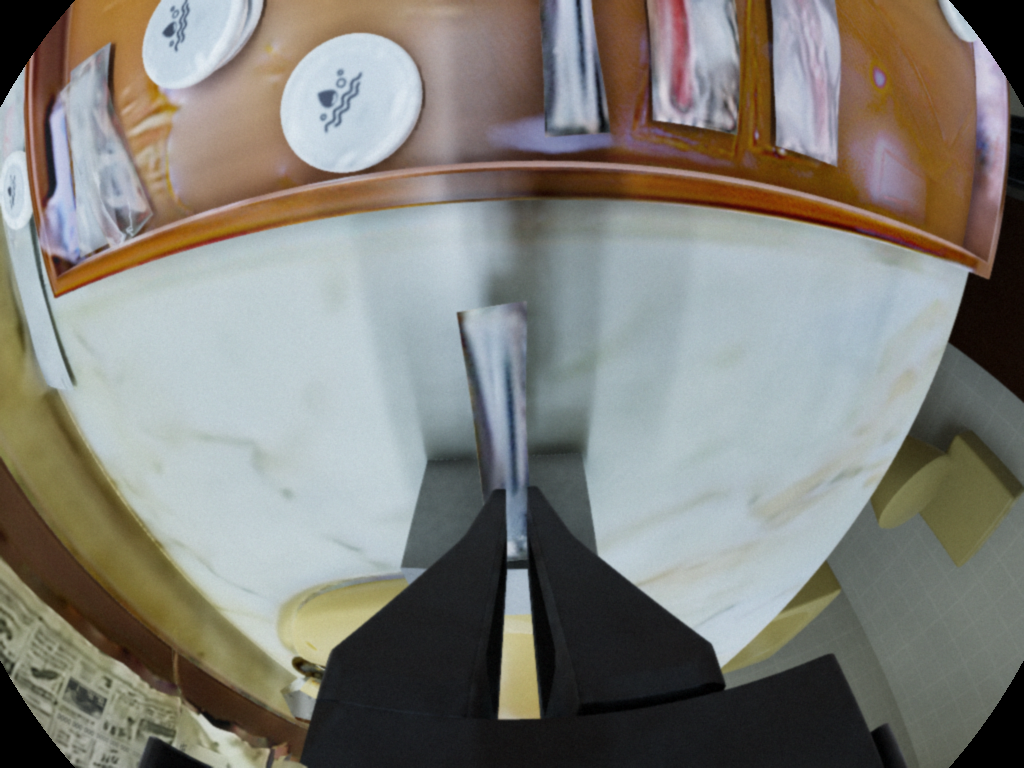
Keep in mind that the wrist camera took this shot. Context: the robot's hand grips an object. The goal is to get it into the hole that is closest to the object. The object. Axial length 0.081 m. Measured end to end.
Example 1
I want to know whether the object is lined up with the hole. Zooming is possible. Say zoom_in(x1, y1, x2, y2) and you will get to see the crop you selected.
zoom_in(360, 370, 630, 640)
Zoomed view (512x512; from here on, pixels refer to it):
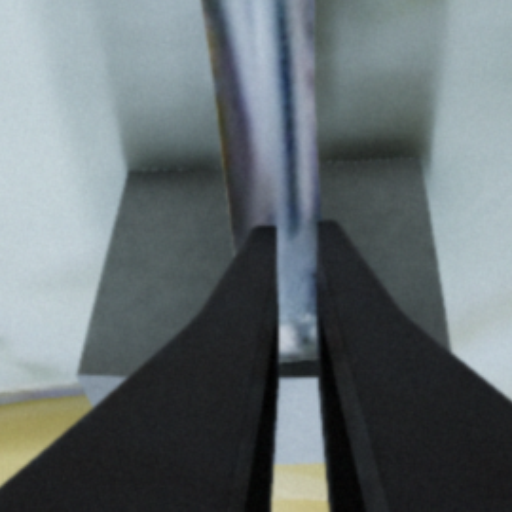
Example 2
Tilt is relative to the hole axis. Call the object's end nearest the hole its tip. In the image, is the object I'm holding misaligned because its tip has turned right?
No
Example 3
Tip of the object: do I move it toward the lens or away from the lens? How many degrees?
Away from the lens, 12°
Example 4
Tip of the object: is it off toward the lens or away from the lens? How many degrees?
Toward the lens, 12°
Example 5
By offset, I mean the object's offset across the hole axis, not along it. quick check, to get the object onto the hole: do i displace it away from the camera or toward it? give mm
away from the camera, 4.6 mm
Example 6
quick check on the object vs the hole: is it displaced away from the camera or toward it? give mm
toward the camera, 4.6 mm
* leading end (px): x=289, y=363
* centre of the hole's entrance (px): x=290, y=350
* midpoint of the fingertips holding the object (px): x=296, y=250
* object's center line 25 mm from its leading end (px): x=279, y=248
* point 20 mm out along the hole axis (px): x=280, y=282
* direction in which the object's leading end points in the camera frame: [0.06, 0.94, 0.33]
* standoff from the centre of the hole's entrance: 3.0 mm
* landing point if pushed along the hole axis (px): x=291, y=372
